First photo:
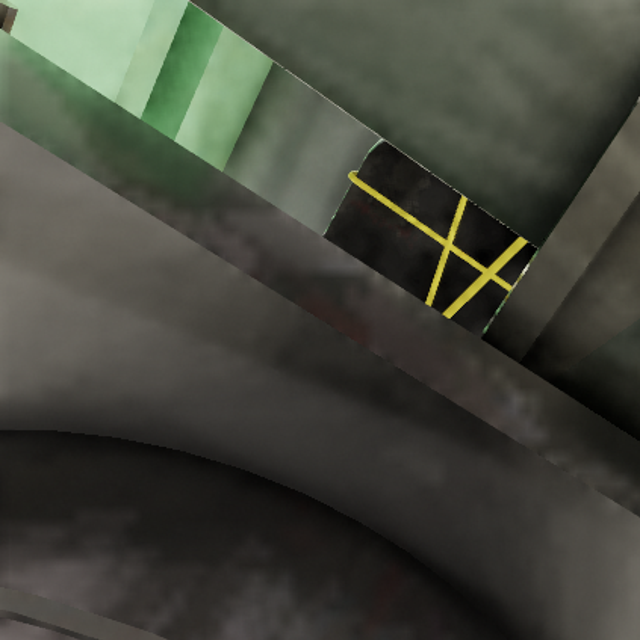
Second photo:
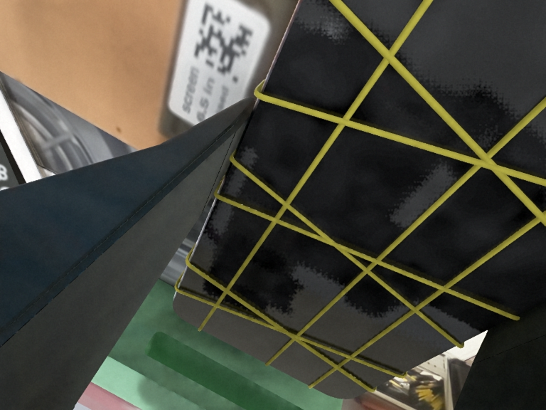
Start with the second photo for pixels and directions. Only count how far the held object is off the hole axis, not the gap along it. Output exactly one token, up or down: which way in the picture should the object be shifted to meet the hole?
down
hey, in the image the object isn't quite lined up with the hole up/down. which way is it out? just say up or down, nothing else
up
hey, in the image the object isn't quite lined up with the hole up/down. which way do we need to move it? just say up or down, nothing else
down
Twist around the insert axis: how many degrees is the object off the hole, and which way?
2°, counterclockwise
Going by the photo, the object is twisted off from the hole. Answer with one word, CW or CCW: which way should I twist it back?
CW
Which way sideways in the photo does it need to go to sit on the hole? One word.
left
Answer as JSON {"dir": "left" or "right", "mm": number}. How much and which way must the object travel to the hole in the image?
{"dir": "left", "mm": 2.5}
